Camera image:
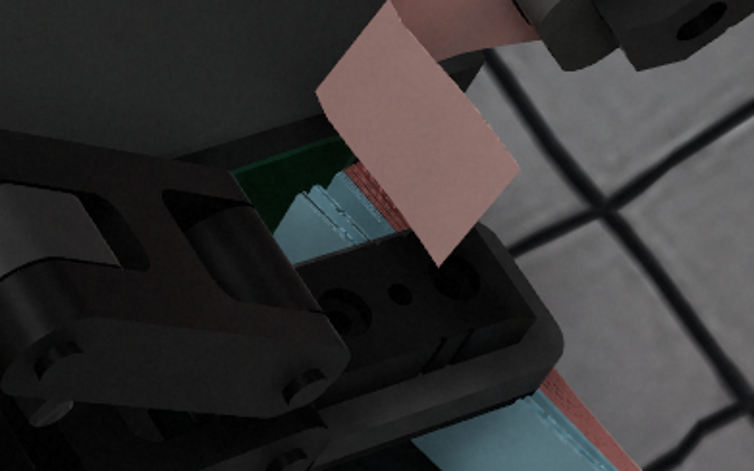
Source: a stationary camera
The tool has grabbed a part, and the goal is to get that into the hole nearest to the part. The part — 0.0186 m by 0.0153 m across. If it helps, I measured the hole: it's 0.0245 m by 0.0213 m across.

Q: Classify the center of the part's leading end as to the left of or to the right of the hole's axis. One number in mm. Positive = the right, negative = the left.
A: 5.8

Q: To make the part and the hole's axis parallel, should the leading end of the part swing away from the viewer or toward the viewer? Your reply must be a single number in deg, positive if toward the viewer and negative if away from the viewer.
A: -7

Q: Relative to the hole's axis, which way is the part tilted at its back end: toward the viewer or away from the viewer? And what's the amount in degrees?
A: 7 degrees away

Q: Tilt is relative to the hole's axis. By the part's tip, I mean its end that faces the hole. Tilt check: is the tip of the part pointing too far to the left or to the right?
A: left

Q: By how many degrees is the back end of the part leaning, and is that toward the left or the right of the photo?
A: 9°, toward the right.
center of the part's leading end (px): [315, 209]
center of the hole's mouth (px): [259, 213]
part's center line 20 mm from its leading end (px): [428, 331]
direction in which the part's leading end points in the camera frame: [-0.66, -0.70, 0.27]
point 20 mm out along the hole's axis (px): [347, 347]
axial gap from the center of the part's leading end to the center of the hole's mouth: 3.1 mm
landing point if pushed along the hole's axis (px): [302, 189]
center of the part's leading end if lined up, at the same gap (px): [272, 233]
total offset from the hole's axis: 5.9 mm
